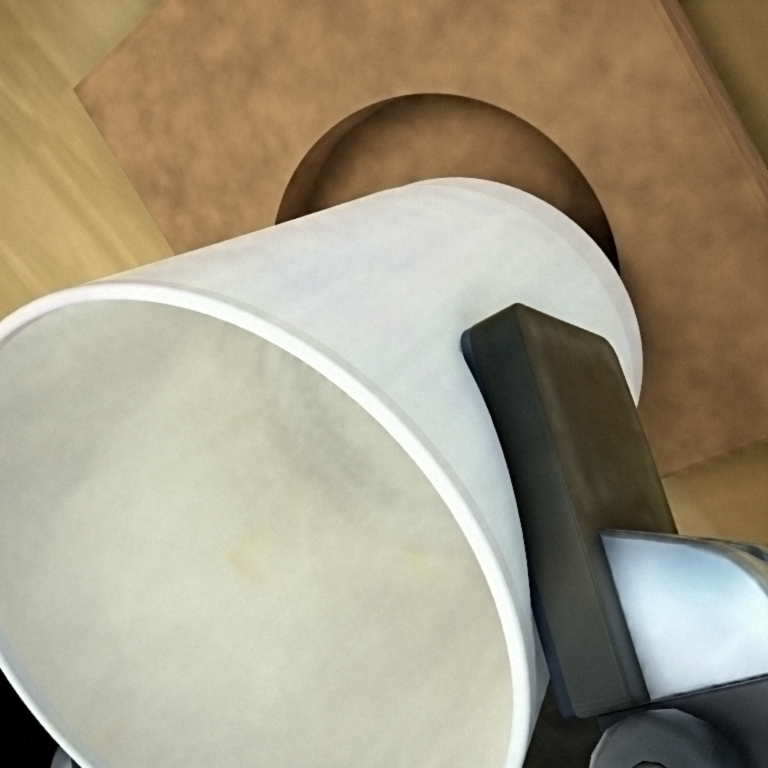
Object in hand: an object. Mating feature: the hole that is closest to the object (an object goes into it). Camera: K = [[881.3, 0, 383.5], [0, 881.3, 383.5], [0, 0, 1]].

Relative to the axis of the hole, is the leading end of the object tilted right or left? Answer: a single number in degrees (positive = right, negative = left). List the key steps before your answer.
Leading end at (465, 352)
50 mm back along its center line: (340, 474)
If it were straight, that would be at (344, 470)
The difference has a component of 4.9 px left
At about 6.77 px/mm, that's 4.9 / 6.77 = 0.7 mm
Its rear end leans asin(0.7 / 50) = 1° that way, so its leading end points right
Answer: 1
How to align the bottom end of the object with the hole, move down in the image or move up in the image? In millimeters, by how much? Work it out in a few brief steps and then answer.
Leading end at (465, 352), hole at (432, 287)
Gap along the axis ≈ 3.3 mm
Pushed straight in, it lands at (471, 346)
Its miss has a component of 53.5 px down in the image
Scale that way ≈ 5.13 px/mm
Offset = 53.5 / 5.13 = 10.4 mm
Answer: Up, 10.4 mm
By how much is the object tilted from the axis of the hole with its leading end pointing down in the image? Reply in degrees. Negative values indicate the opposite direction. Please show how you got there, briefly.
Leading end at (465, 352)
50 mm back along its center line: (340, 474)
If it were straight, that would be at (344, 470)
The difference has a component of 5.3 px down in the image
At about 6.54 px/mm, that's 5.3 / 6.54 = 0.8 mm
Its rear end leans asin(0.8 / 50) = 1° that way, so its leading end points up in the image
Answer: -1
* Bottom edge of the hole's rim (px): (428, 453)
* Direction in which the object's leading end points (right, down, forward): [0.42, -0.36, 0.83]
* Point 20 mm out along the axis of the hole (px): (389, 318)
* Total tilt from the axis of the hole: 1°
